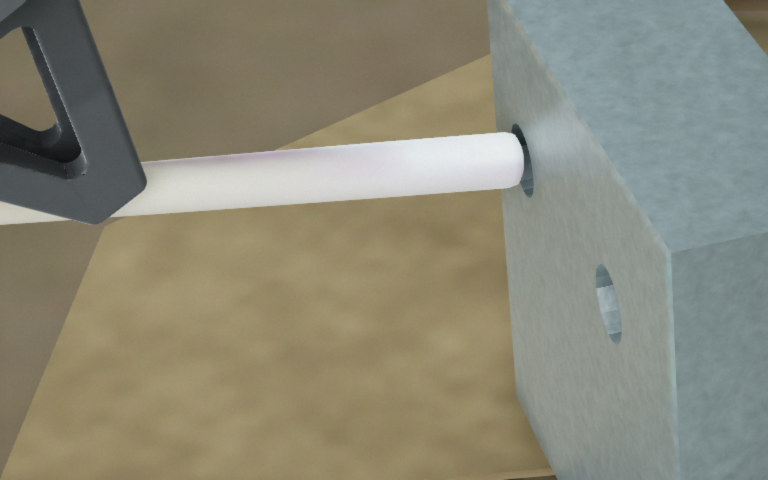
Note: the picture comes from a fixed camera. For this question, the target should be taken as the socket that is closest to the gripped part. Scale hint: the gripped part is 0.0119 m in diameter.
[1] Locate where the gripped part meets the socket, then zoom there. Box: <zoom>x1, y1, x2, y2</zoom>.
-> <zoom>320, 20, 570, 270</zoom>
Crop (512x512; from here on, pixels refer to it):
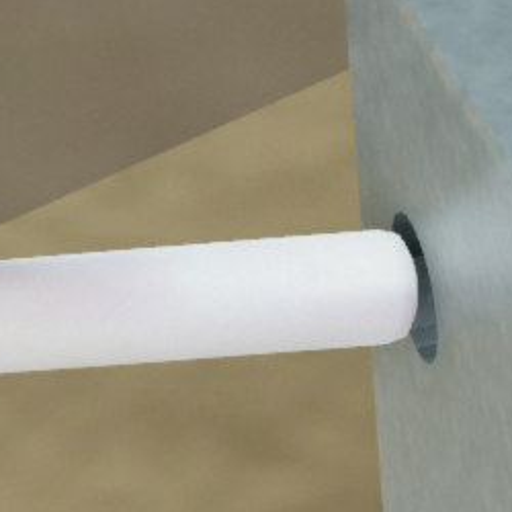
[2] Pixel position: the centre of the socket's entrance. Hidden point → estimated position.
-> [414, 287]
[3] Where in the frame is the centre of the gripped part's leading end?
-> [404, 285]
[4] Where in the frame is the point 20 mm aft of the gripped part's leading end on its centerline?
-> [221, 299]
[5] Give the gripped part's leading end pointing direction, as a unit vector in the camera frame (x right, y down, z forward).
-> [0.96, -0.08, 0.27]
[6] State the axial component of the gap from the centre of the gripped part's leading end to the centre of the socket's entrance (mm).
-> 1.4 mm
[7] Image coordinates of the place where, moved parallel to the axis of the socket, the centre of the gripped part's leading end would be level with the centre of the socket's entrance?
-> [417, 282]
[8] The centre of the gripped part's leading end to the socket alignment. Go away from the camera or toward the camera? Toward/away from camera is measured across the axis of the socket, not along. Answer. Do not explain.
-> Away
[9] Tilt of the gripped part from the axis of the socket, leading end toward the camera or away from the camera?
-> Away
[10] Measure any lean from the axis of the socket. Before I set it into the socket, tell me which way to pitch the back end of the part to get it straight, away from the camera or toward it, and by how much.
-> Away from the camera by 6°
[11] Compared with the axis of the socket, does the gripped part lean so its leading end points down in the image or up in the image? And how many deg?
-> Down, 7°
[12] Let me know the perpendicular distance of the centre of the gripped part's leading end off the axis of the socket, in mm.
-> 1.9 mm
